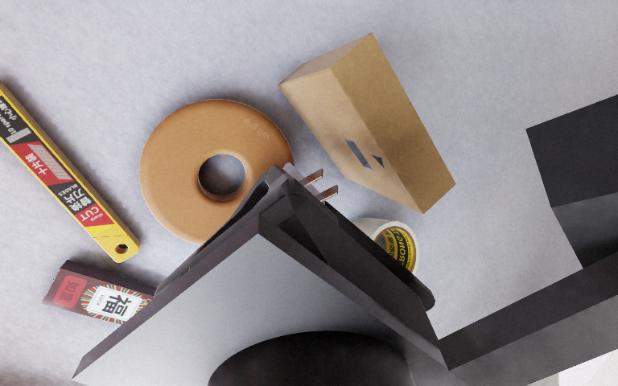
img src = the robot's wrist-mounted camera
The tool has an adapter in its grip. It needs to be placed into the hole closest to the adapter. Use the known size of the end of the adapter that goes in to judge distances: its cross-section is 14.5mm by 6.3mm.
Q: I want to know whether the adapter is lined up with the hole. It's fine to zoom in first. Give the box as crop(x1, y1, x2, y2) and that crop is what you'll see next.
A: crop(290, 110, 400, 220)
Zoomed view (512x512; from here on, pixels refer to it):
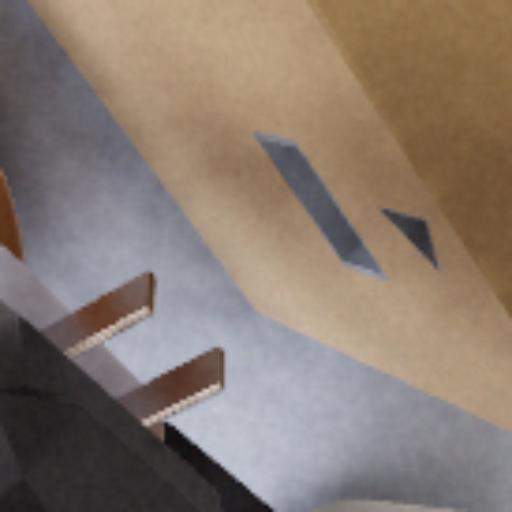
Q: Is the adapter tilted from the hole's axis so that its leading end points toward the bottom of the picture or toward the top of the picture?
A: Down
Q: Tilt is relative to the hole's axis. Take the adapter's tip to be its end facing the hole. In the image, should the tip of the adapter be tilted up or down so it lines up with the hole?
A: up
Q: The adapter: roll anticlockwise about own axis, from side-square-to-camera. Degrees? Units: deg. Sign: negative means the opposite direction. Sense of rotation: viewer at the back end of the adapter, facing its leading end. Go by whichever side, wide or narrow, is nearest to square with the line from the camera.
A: -35
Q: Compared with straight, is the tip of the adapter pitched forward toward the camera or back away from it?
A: The tip is pitched forward toward the camera.
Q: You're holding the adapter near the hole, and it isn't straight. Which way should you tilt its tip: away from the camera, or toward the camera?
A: away
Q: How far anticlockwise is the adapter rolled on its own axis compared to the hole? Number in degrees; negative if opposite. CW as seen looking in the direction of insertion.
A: -9
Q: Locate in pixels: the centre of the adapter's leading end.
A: [188, 329]
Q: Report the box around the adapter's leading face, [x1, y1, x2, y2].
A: [147, 267, 227, 390]
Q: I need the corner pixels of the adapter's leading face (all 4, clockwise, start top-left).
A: [149, 267], [227, 351], [227, 390], [147, 305]
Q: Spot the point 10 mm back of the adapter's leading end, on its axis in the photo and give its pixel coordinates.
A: [114, 369]
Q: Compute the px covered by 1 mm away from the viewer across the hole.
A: 2.6
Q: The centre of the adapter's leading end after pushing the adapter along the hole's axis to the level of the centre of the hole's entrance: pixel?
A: [324, 209]
